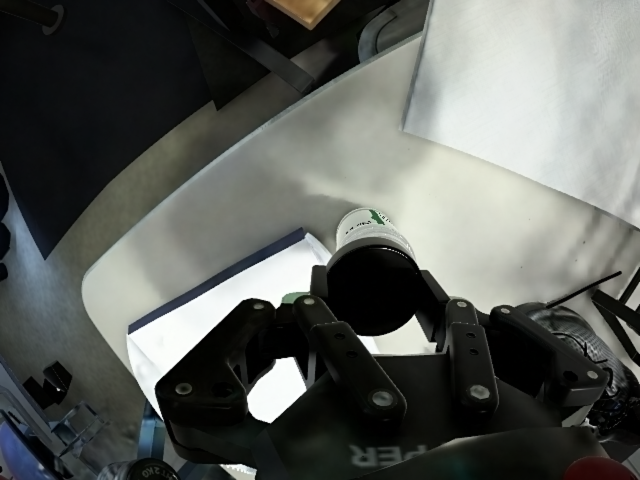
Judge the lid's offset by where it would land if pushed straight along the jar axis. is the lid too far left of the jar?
yes
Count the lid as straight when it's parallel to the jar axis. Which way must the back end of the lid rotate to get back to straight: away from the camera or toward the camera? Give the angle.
Toward the camera, 4.6°
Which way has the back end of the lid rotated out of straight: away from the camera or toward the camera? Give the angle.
Away from the camera, 4.6°
